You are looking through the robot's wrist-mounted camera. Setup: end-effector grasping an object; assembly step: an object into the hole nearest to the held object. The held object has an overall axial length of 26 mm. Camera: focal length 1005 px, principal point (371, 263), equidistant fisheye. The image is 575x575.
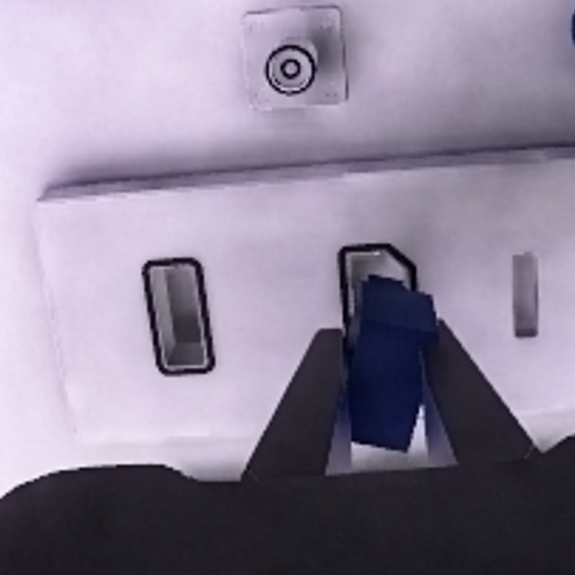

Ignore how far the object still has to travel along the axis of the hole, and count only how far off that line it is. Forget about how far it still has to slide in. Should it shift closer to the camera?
Yes
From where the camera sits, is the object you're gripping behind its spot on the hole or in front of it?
Behind
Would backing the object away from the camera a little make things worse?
Yes
